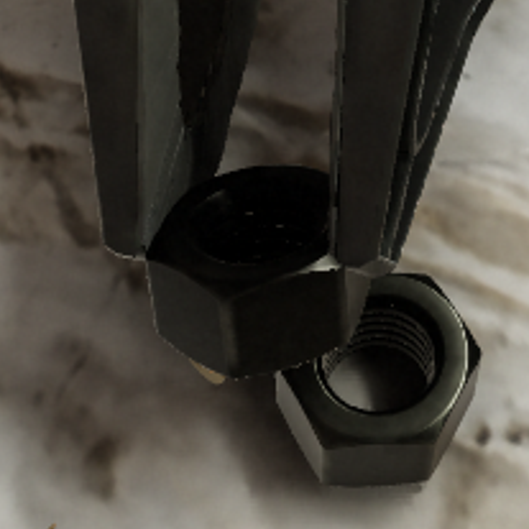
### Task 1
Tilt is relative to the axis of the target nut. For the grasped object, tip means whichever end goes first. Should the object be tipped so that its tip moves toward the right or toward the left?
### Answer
Its tip should move toward the left.

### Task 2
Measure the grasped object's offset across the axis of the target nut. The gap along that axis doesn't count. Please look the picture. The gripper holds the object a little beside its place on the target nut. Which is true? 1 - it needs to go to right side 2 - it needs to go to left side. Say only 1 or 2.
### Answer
1

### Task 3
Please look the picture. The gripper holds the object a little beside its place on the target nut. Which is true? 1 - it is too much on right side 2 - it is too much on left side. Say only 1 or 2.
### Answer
2

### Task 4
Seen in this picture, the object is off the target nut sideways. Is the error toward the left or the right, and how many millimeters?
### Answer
Toward the left, 12 mm

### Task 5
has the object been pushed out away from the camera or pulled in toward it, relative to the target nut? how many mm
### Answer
pushed out away from the camera, 3 mm

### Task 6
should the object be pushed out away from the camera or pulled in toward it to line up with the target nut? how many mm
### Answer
pulled in toward the camera, 3 mm

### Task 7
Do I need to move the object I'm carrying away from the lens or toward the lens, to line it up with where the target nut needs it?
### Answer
I need to move it toward the lens.

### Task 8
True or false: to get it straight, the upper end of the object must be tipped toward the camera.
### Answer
True
